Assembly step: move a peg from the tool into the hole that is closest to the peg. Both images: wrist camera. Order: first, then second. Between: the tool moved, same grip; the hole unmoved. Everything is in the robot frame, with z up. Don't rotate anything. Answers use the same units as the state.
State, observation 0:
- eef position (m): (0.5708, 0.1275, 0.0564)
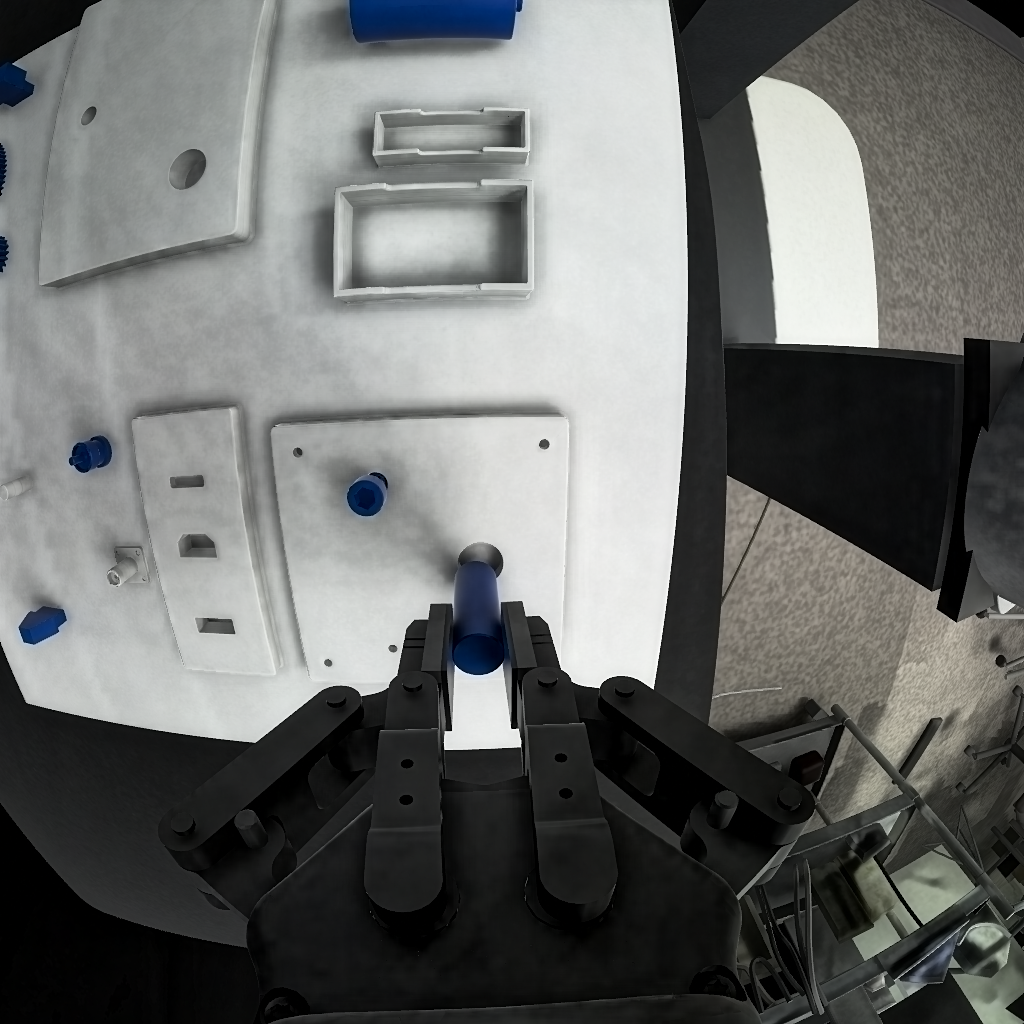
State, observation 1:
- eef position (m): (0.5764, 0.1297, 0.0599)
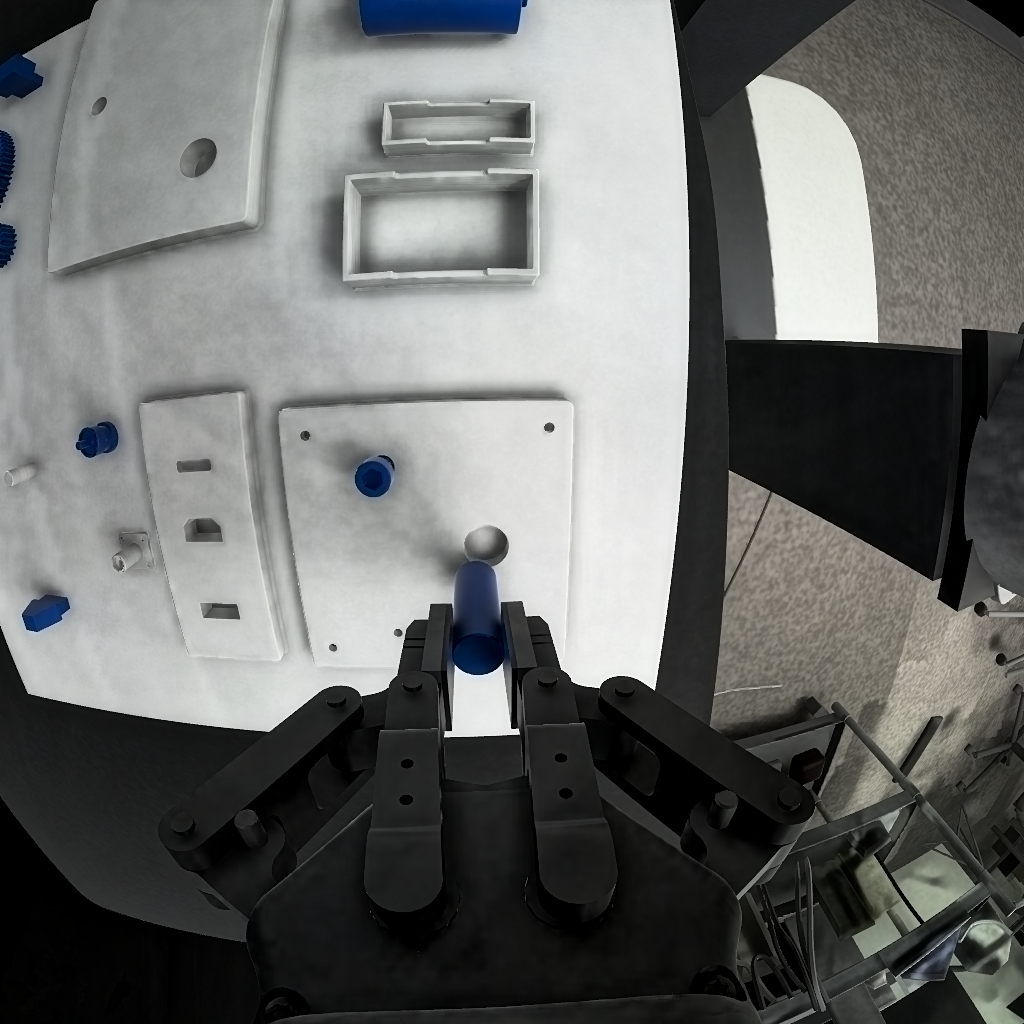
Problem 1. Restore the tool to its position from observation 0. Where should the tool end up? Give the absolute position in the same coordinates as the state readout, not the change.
(0.5708, 0.1275, 0.0564)
